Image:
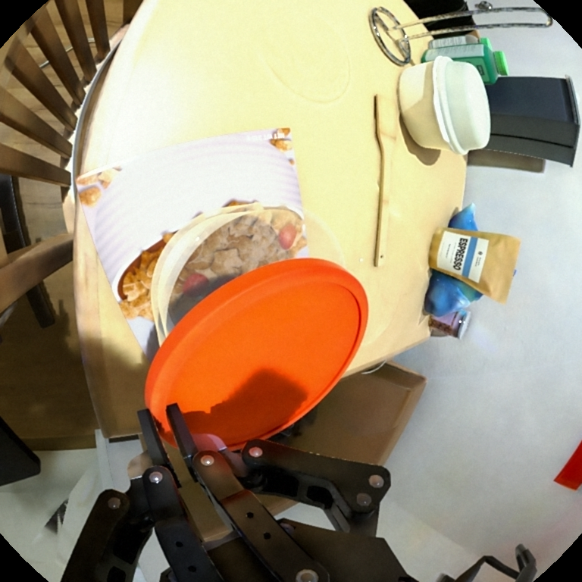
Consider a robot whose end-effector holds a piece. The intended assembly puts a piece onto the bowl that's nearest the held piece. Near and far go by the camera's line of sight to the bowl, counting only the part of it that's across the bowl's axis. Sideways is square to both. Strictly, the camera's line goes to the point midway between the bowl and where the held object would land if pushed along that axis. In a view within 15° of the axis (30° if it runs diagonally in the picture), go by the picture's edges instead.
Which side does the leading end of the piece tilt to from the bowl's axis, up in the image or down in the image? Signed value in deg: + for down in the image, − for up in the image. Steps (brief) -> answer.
Leading end at [270, 373]
10 mm back along its center line: [279, 383]
If it were straight, that would be at [279, 381]
The difference has a component of 2.4 px down in the image
At about 1.59 px/mm, that's 2.4 / 1.59 = 1.5 mm
Its tail end leans asin(1.5 / 10) = 9° that way, so its leading end points up in the image
So: -9

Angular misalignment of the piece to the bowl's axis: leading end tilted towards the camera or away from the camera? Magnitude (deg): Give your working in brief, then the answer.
Leading end at [270, 373]
10 mm back along its center line: [279, 383]
If it were straight, that would be at [279, 381]
The difference has a component of 1.6 px away from the camera
At about 1.01 px/mm, that's 1.6 / 1.01 = 1.6 mm
Its tail end leans asin(1.6 / 10) = 9° that way, so its leading end points towards the camera
So: 9 degrees towards
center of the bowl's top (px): [272, 317]
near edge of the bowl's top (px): [193, 239]
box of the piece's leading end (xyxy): [145, 257, 360, 444]
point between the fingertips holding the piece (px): [160, 419]
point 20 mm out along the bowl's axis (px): [290, 329]
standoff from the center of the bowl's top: 18.8 mm
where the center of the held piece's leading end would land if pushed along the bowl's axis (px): [255, 359]
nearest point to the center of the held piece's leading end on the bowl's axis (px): [289, 328]
